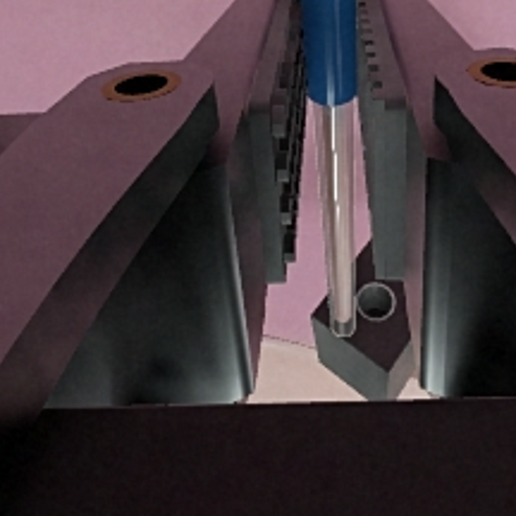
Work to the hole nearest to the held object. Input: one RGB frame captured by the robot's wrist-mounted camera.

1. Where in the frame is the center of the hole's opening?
(375, 301)
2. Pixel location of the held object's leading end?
(343, 327)
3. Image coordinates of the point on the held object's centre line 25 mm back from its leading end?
(340, 274)
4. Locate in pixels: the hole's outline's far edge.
(374, 285)
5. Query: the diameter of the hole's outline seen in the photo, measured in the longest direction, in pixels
35 px
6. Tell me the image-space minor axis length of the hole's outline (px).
33 px
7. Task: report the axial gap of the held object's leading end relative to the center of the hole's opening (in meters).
0.0023 m
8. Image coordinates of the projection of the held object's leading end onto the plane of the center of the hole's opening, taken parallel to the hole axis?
(343, 330)
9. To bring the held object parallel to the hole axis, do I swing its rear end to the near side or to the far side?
near side
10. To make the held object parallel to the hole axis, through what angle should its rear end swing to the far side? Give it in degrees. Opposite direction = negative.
-6.7
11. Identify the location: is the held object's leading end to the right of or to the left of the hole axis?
left
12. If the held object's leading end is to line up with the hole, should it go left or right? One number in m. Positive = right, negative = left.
0.0093
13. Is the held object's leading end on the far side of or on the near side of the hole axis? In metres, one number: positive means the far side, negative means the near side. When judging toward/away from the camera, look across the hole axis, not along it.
-0.0080
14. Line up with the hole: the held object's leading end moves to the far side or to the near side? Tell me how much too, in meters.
far side, 0.0080 m
